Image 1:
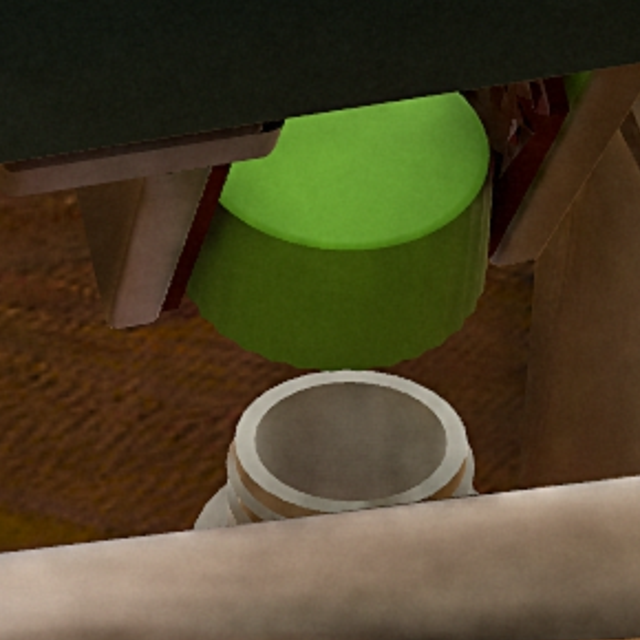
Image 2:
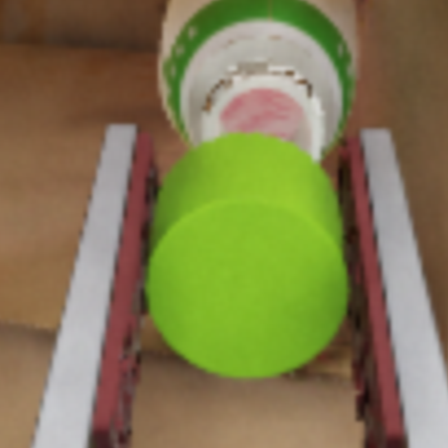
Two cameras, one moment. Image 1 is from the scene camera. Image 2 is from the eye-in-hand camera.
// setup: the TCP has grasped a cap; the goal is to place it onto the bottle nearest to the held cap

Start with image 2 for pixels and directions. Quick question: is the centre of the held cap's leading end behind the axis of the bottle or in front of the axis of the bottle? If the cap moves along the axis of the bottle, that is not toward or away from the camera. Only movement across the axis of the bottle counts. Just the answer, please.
behind

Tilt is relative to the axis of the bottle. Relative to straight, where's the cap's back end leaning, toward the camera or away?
It's leaning away from the camera.
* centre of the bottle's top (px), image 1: (350, 440)
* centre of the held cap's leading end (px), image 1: (332, 262)
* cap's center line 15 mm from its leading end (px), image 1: (340, 154)
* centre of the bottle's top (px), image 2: (263, 137)
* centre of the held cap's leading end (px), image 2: (247, 218)
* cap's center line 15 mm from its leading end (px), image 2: (247, 285)
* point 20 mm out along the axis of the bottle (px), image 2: (265, 181)
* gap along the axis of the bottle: 26 mm
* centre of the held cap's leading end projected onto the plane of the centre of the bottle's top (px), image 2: (247, 152)
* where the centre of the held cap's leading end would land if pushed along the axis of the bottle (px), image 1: (329, 464)

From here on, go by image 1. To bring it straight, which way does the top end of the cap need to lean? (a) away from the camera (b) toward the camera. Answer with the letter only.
a

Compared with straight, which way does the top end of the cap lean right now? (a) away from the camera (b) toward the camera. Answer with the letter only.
b
